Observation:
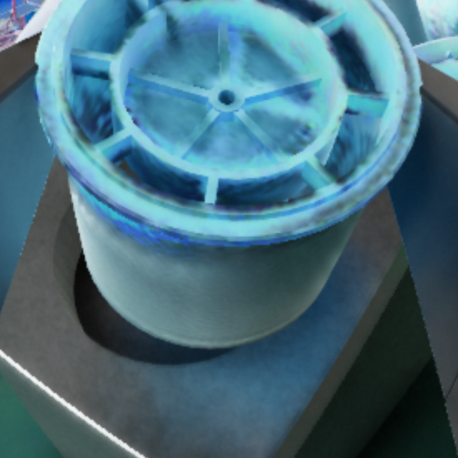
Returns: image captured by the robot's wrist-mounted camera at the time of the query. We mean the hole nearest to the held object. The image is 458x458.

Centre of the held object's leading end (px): (209, 230)
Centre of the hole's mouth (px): (175, 245)
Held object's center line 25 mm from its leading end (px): (217, 166)
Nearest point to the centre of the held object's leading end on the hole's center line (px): (170, 231)
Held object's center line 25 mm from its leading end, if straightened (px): (191, 162)
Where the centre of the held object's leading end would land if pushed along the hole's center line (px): (213, 243)
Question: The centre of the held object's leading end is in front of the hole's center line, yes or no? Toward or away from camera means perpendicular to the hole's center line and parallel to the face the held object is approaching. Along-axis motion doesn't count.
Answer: Yes
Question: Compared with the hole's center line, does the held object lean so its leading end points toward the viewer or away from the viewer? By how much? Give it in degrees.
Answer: Away, 5°
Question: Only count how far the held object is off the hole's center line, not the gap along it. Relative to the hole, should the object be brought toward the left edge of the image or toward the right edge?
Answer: It should be brought toward the left edge.
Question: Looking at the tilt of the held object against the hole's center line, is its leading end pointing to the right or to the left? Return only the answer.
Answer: Left
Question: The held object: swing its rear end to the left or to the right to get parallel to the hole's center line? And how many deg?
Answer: Left, 9°
